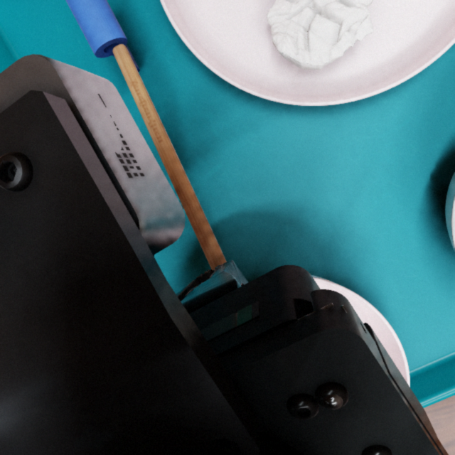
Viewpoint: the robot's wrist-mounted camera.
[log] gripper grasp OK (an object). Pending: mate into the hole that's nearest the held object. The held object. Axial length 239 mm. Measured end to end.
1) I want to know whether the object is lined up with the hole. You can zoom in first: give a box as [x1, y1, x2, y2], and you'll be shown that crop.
[70, 20, 170, 120]
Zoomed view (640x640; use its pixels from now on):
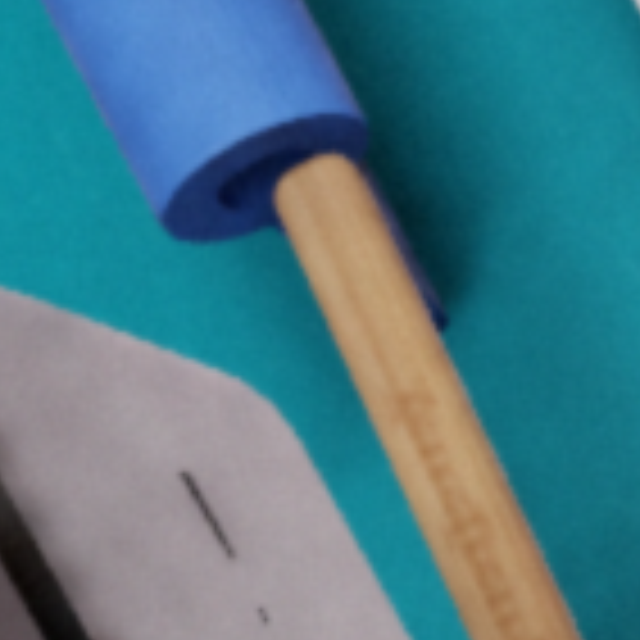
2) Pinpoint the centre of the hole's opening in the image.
(267, 179)
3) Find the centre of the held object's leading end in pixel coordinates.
(316, 183)
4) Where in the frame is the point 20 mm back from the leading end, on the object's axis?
(411, 391)
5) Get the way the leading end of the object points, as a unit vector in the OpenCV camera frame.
[-0.42, -0.88, 0.24]
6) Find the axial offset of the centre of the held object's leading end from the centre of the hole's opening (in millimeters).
3.4
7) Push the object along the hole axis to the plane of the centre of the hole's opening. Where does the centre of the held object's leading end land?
(294, 142)
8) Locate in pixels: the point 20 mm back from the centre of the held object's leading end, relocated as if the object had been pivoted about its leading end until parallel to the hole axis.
(440, 419)
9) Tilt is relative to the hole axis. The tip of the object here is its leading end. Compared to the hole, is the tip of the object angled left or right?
Right.
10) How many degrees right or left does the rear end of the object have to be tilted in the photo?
3° right.
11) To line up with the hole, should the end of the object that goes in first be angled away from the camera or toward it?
toward
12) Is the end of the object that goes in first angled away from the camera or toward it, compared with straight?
away
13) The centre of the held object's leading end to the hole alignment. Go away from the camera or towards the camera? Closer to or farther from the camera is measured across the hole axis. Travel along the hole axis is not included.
away
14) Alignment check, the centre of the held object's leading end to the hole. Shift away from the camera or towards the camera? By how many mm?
3.9 mm away
